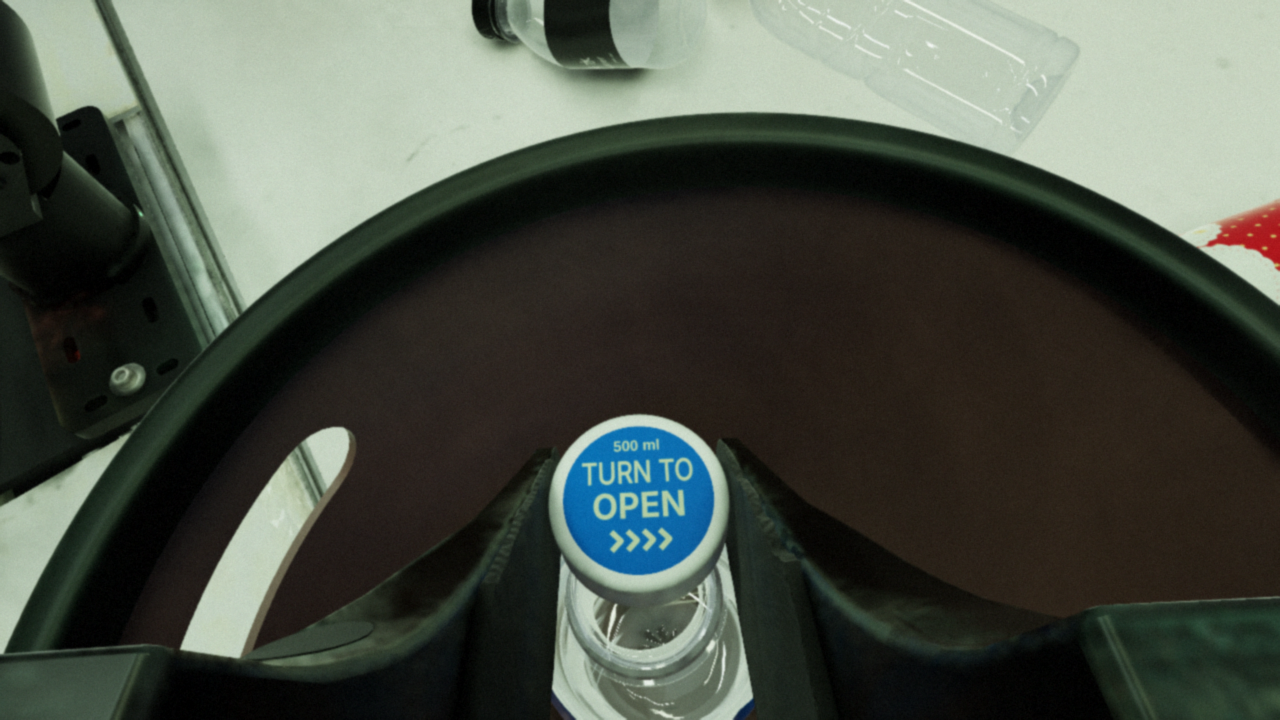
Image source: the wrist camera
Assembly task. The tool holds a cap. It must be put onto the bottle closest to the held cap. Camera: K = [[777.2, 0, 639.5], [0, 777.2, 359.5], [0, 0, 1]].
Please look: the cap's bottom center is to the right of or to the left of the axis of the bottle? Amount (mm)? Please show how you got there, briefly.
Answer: Bottom at [641, 518], bottle at [639, 584]
Gap along the axis ≈ 1.3 mm
Pushed straight on, it lands at [641, 520]
Its miss has a component of 2.2 px right
Scale that way ≈ 5.55 px/mm
Offset = 2.2 / 5.55 = 0.4 mm
=> right, 0.4 mm

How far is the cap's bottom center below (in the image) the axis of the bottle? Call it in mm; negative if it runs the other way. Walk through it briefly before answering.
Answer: Bottom at [641, 518], bottle at [639, 584]
Gap along the axis ≈ 1.3 mm
Pushed straight on, it lands at [641, 520]
Its miss has a component of 64.3 px toward the top of the picture
Scale that way ≈ 5.64 px/mm
Offset = 64.3 / 5.64 = 11.4 mm
=> -11.4

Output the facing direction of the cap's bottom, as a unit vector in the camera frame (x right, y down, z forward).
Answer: [0.04, 0.42, 0.91]

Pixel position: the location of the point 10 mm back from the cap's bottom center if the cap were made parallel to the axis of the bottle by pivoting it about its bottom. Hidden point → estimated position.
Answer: [638, 505]
